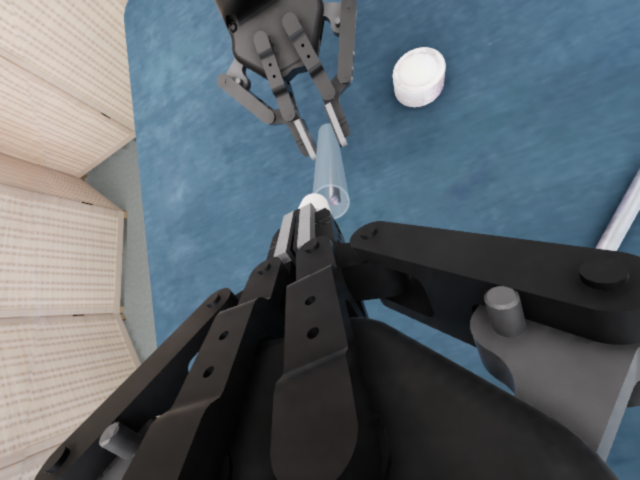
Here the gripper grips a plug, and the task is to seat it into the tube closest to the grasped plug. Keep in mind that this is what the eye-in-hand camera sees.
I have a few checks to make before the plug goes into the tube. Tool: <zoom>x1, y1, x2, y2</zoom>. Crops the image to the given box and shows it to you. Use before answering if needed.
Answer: <zoom>270, 160, 370, 260</zoom>
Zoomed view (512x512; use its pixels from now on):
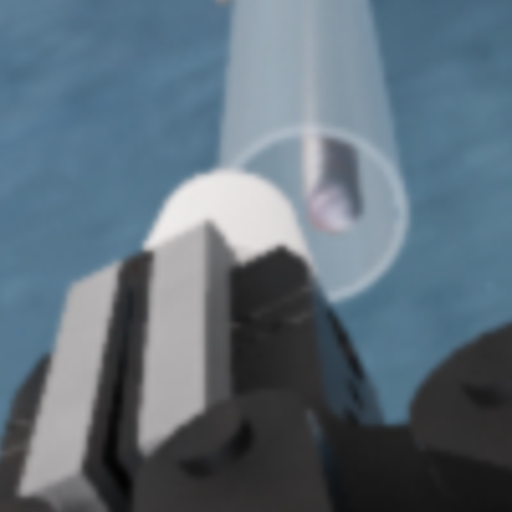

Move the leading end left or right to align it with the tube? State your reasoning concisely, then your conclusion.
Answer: Leading end at (228, 236), tube at (310, 219)
Gap along the axis ≈ 1.7 mm
Pushed straight in, it lands at (229, 229)
Its miss has a component of 81.5 px left
Scale that way ≈ 9.23 px/mm
Offset = 81.5 / 9.23 = 8.8 mm
So: right

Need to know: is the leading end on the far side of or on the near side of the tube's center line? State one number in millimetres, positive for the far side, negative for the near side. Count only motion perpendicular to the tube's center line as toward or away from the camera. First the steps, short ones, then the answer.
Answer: Leading end at (228, 236), tube at (310, 219)
Gap along the axis ≈ 1.7 mm
Pushed straight in, it lands at (229, 229)
Its miss has a component of 11.0 px to the far side
Scale that way ≈ 8.53 px/mm
Offset = 11.0 / 8.53 = 1.3 mm
So: 1.3

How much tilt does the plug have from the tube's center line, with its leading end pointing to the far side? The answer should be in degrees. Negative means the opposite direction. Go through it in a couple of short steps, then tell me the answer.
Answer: If it were straight, the plug would be seen about 24° from end-on
It's seen about 23° from end-on
Its back end leans 24 - 23 = 1° to the near side, so its leading end points to the far side
So: 1

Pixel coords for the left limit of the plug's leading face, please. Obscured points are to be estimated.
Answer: (157, 235)

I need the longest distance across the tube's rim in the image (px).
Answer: 171

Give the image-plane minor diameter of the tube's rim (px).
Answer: 158

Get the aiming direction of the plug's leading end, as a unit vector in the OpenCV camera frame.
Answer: [0.01, -0.49, 0.87]

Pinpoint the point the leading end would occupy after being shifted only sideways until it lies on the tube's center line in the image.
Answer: (311, 225)

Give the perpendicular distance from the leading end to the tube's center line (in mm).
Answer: 8.9
